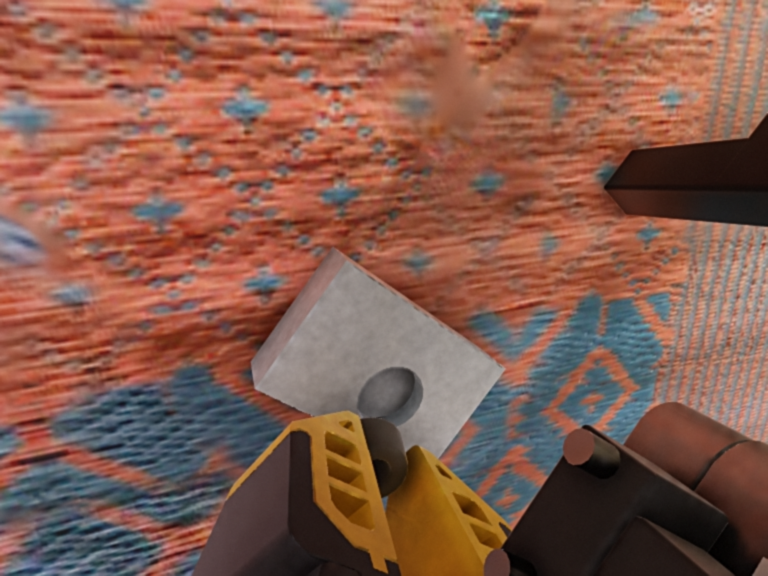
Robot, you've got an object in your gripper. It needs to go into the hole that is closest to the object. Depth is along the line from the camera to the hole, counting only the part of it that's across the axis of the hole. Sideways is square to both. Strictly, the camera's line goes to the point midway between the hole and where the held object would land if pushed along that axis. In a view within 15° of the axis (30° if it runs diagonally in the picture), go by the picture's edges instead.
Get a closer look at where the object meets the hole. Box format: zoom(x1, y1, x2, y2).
zoom(210, 310, 430, 530)
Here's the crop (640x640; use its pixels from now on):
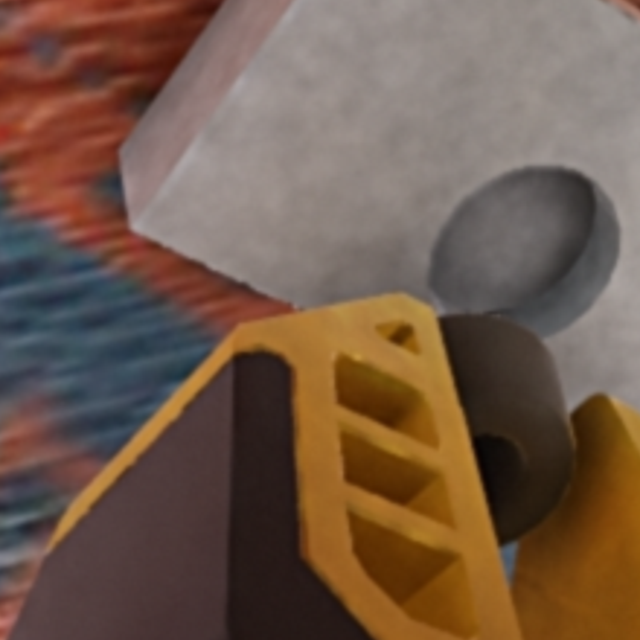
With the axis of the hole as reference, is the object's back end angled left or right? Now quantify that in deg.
left, 8 degrees
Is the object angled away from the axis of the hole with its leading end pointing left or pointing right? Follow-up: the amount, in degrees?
right, 8 degrees
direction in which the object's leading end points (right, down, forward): [-0.21, -0.38, 0.90]
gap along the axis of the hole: 11.7 mm
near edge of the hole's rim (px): [485, 181]
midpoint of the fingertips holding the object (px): [485, 372]
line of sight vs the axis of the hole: 37 degrees
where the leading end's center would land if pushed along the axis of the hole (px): [428, 338]
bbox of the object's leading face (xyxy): [349, 307, 557, 476]
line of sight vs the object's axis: 43 degrees
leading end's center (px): [455, 394]
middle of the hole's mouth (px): [526, 257]
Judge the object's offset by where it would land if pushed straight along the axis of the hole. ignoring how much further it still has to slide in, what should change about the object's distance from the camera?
make it closer
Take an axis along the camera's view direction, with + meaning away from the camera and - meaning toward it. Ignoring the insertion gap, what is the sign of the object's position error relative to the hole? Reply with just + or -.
+
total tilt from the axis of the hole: 8 degrees
